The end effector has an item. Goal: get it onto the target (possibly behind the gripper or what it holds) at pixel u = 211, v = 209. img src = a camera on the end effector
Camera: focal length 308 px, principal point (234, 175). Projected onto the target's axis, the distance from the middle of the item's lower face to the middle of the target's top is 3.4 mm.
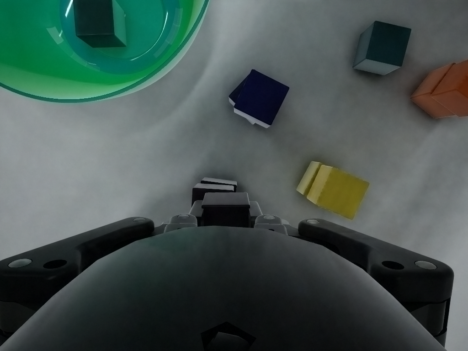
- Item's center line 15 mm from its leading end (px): (226, 221)
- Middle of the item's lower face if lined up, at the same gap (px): (211, 210)
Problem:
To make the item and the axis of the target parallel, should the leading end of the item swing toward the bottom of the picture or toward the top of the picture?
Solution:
Down
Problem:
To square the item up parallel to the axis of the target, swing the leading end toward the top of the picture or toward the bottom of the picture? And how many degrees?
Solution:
7 degrees down
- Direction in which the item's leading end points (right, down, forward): [-0.02, -0.21, 0.98]
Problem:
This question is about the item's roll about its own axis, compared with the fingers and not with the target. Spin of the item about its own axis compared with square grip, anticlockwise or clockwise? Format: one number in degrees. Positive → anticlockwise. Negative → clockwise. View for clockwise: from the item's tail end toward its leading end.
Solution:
1
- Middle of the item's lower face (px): (226, 212)
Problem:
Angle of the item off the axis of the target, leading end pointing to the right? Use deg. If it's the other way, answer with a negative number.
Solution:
-1
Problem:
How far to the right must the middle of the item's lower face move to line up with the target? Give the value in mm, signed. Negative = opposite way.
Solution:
-9.2
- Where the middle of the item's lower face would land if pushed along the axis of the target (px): (226, 211)
